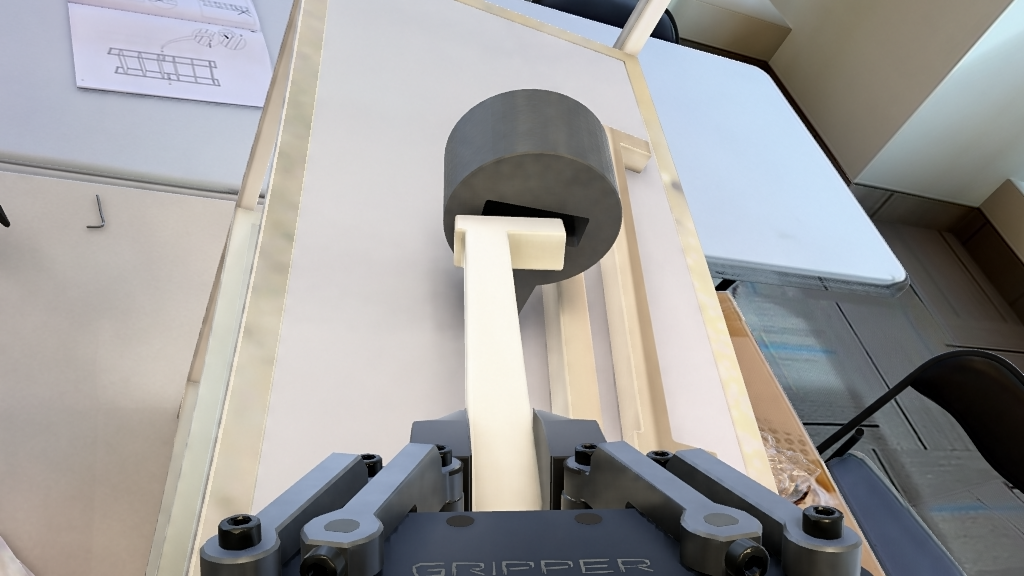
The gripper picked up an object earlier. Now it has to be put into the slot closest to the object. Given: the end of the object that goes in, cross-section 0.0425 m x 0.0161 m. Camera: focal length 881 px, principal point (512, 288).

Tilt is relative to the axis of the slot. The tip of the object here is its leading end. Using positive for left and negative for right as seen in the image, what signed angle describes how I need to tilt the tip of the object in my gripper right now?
-2°

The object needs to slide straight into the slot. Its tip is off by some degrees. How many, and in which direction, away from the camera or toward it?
20 degrees, away from the camera.

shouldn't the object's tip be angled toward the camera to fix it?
yes

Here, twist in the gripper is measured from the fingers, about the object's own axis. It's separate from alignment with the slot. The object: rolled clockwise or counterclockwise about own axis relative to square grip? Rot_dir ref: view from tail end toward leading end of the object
Clockwise

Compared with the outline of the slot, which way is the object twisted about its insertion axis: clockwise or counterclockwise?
It's twisted counterclockwise.

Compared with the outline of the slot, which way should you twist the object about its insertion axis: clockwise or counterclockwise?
Twist it clockwise.

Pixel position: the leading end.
(507, 234)

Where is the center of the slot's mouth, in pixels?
(533, 224)

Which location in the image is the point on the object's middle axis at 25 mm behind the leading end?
(510, 260)

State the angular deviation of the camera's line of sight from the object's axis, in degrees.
23

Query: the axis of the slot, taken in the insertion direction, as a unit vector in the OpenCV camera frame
[-0.04, -0.72, 0.70]

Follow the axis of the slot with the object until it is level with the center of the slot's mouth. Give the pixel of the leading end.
(507, 226)

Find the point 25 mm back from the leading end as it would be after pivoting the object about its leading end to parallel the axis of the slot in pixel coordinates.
(510, 279)
